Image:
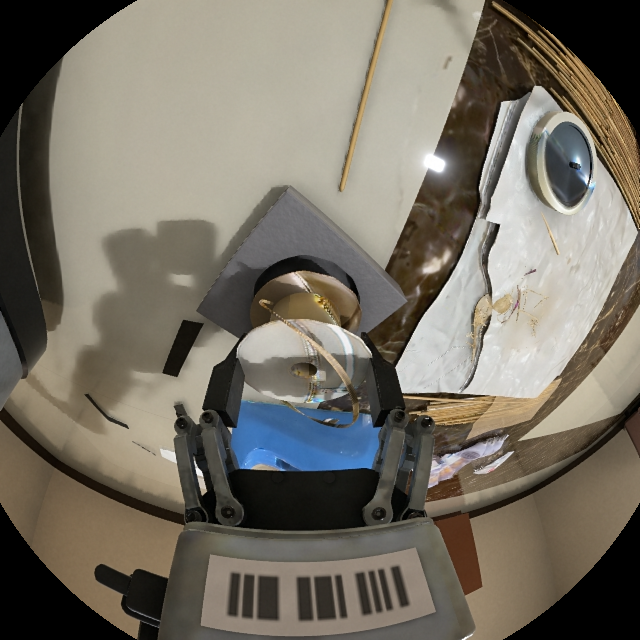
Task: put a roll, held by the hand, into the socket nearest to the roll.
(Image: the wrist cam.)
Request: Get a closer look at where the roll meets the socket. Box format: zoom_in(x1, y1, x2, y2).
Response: zoom_in(160, 200, 410, 450)
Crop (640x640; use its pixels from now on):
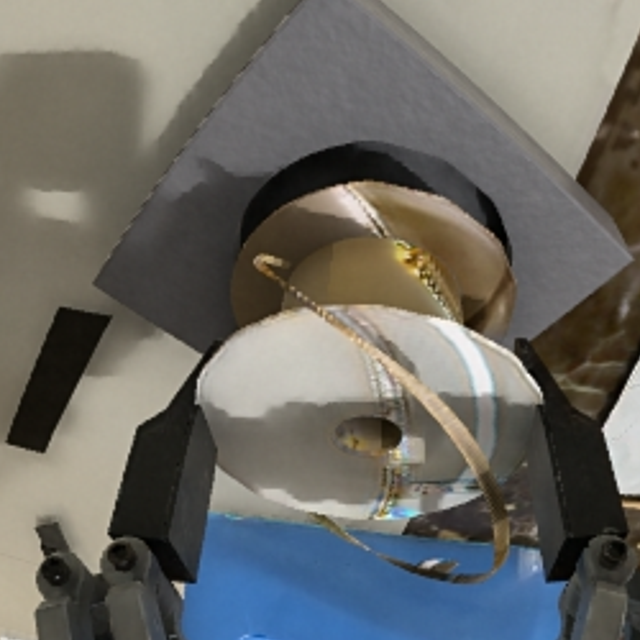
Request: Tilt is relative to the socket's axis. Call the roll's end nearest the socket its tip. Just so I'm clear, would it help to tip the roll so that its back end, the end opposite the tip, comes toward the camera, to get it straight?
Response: Yes
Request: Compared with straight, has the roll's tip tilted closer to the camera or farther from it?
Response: Closer to the camera.
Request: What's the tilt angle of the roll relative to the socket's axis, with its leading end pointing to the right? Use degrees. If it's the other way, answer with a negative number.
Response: -1
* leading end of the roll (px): (373, 304)
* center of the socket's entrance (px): (372, 272)
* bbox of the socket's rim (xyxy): [232, 142, 512, 374]
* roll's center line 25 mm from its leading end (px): (372, 375)
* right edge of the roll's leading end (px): (515, 309)
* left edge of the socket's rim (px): (232, 266)
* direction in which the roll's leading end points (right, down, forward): [-0.02, -0.68, 0.74]
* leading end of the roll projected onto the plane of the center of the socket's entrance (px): (374, 273)
